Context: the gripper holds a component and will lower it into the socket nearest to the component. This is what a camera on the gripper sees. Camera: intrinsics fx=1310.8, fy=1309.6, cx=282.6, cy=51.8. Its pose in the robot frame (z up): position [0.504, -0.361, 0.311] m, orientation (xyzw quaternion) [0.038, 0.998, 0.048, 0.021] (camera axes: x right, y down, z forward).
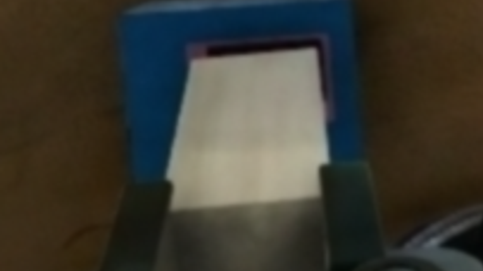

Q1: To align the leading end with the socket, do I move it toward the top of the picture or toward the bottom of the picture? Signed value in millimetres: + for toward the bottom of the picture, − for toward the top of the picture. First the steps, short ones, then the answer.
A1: Leading end at (257, 88), socket at (260, 82)
Gap along the axis ≈ 8.6 mm
Pushed straight in, it lands at (260, 83)
Its miss has a component of 0.7 px toward the bottom of the picture
Scale that way ≈ 4.92 px/mm
Offset = 0.7 / 4.92 = 0.1 mm
Final answer: -0.1
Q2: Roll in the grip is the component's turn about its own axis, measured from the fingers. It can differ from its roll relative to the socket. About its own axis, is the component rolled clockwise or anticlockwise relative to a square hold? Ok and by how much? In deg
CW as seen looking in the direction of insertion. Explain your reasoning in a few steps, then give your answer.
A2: Across its leading end, its midline runs from (195, 94) to (320, 82)
Square in the fingers, that would run from (195, 93) to (320, 83)
So it's rolled about 1° anticlockwise
Final answer: anticlockwise, 1°
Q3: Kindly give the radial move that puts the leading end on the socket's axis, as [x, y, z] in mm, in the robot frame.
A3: [0.0, -0.1, 0.0]
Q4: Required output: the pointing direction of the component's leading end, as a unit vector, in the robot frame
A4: [0.03, -0.19, -0.98]
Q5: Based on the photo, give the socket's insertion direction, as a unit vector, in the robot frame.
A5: [0.00, 0.00, -1.00]
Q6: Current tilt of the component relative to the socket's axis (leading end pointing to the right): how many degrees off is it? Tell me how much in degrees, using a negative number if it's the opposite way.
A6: -2
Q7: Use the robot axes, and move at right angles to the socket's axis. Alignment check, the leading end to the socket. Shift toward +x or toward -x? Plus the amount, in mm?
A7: 0.0 mm
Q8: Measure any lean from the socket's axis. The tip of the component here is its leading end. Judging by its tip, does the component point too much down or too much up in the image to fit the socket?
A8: up
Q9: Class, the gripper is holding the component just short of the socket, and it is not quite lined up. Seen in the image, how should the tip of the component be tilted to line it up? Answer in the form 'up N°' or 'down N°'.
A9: down 11°
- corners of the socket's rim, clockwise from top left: (192, 47), (321, 37), (327, 117), (199, 127)
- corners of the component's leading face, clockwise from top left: (191, 58), (317, 46), (323, 118), (199, 129)
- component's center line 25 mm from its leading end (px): (255, 131)
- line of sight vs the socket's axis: 8°
